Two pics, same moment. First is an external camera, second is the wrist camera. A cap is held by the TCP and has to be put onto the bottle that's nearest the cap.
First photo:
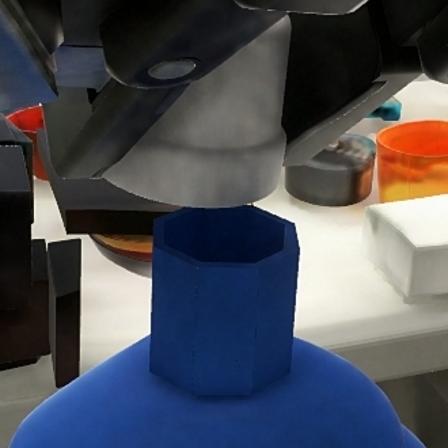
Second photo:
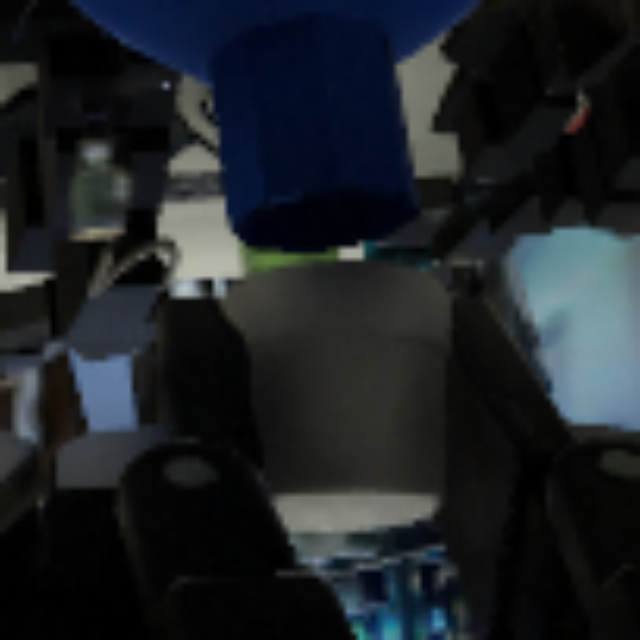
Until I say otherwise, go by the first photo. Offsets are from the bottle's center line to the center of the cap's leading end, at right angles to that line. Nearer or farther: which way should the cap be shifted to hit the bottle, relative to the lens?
Nearer
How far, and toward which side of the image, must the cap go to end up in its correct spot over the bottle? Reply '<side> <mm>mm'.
right 5.7mm
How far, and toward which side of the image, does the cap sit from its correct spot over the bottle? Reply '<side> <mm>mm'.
left 5.7mm
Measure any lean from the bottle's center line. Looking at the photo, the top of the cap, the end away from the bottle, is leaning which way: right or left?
right
